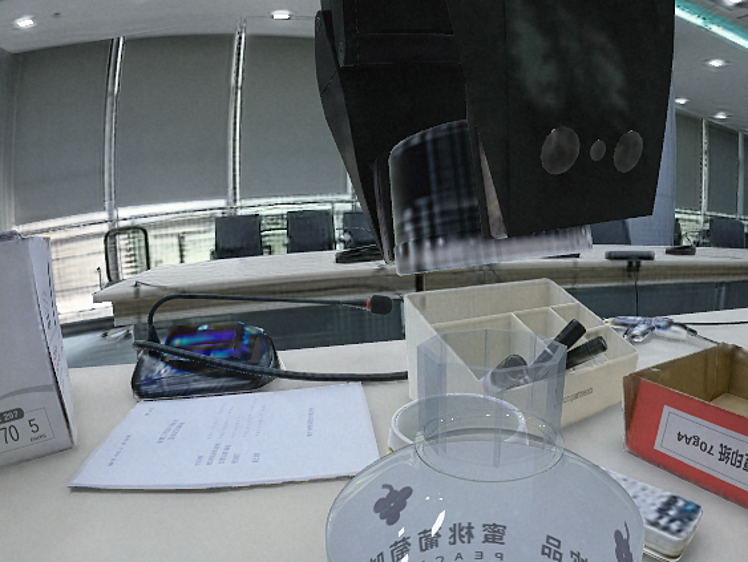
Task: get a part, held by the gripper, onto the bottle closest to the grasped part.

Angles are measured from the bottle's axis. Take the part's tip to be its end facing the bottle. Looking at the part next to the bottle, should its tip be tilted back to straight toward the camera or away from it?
Its tip should be tilted back away from the camera.
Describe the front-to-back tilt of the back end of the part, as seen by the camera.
Leaning away from the camera
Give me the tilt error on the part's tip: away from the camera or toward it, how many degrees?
Toward the camera, 7°
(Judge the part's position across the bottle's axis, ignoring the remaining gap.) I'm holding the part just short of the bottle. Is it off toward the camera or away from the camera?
It's off toward the camera.
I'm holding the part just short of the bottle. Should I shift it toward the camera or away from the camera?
I should shift it away from the camera.
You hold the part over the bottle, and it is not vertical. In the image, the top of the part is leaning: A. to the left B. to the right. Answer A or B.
A
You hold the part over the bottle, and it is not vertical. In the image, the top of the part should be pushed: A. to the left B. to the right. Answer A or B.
B
